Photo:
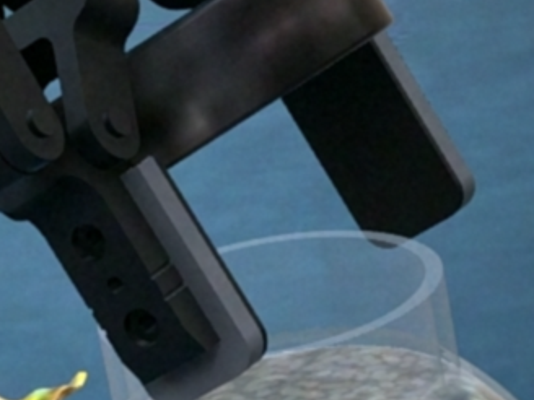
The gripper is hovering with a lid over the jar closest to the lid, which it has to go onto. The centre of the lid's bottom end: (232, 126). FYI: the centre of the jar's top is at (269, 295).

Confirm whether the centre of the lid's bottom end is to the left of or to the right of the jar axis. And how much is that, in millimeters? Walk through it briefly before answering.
Leading end at (232, 126), jar at (269, 295)
Gap along the axis ≈ 31.3 mm
Pushed straight on, it lands at (264, 296)
Its miss has a component of 4.7 px to the left
Scale that way ≈ 5.8 px/mm
Offset = 4.7 / 5.8 = 0.8 mm
=> left, 0.8 mm

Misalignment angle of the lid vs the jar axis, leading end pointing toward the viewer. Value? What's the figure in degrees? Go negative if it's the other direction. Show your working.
If it were straight, the lid would be seen about 73° from end-on
It's seen about 89° from end-on
Its top leans 89 - 73 = 16° away from the viewer, so its leading end points toward the viewer
=> 16

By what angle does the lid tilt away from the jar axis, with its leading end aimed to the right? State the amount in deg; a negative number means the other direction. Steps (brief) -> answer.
Leading end at (232, 126)
10 mm back along its center line: (201, 76)
If it were straight, that would be at (222, 71)
The difference has a component of 22.1 px to the left
At about 5.9 px/mm, that's 22.1 / 5.9 = 3.7 mm
Its top leans asin(3.7 / 10) = 22° that way, so its leading end points to the right
=> 22

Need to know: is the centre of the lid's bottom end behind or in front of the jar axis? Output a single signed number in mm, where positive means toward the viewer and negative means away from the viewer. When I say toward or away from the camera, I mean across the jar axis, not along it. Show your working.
Leading end at (232, 126), jar at (269, 295)
Gap along the axis ≈ 31.3 mm
Pushed straight on, it lands at (264, 296)
Its miss has a component of 0.1 px toward the viewer
Scale that way ≈ 1.98 px/mm
Offset = 0.1 / 1.98 = 0.1 mm
=> 0.1
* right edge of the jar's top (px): (443, 262)
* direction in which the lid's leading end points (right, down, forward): [0.54, 0.84, 0.01]
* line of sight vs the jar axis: 70°
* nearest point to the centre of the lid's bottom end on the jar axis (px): (237, 125)
